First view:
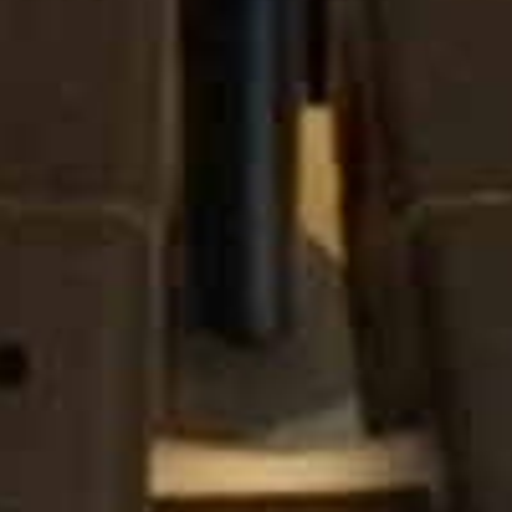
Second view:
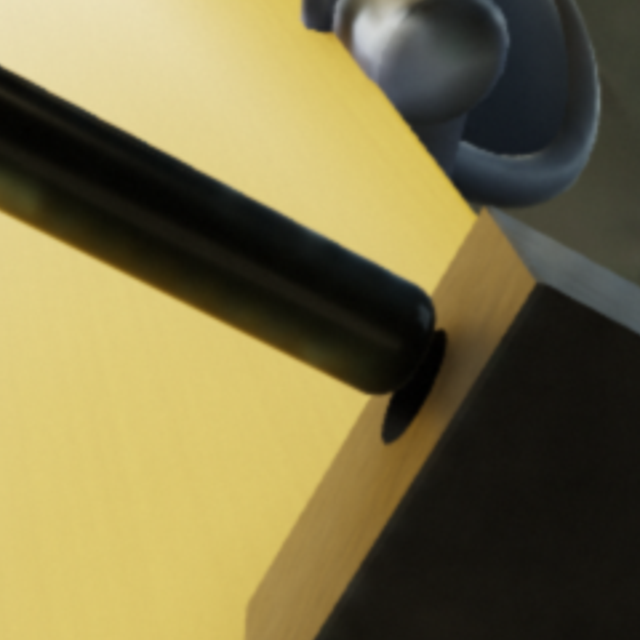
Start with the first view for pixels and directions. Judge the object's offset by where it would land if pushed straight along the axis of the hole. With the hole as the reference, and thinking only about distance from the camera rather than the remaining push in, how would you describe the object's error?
Closer to the camera than the target

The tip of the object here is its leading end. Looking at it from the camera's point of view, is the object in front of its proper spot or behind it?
front
